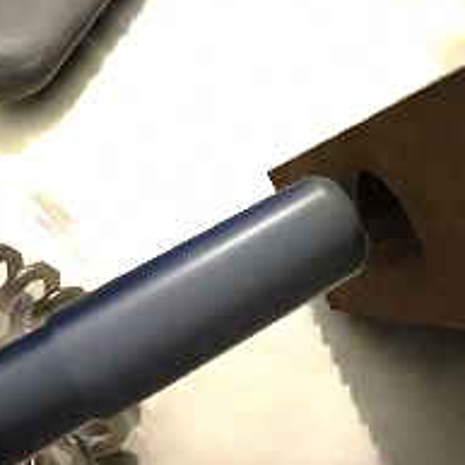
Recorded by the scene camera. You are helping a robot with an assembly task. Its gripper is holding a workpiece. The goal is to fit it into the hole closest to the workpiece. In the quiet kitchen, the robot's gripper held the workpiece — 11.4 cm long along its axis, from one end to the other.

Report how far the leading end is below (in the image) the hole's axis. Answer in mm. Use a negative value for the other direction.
-4.1
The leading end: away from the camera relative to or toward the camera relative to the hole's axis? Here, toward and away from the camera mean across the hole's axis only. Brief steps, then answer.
Leading end at [348, 215], hole at [391, 232]
Gap along the axis ≈ 2.5 mm
Pushed straight in, it lands at [366, 206]
Its miss has a component of 10.6 px away from the camera
Scale that way ≈ 2.71 px/mm
Offset = 10.6 / 2.71 = 3.9 mm
So: Away
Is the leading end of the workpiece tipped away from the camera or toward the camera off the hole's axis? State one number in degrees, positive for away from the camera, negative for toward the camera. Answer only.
-3
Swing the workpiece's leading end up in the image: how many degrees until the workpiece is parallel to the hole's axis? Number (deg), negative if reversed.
-3
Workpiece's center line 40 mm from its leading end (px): [31, 393]
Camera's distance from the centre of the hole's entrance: 10.1 cm
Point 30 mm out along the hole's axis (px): [150, 357]
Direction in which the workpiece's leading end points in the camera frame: [0.85, -0.45, 0.28]
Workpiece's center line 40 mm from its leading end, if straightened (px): [21, 379]
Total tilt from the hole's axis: 4 deg
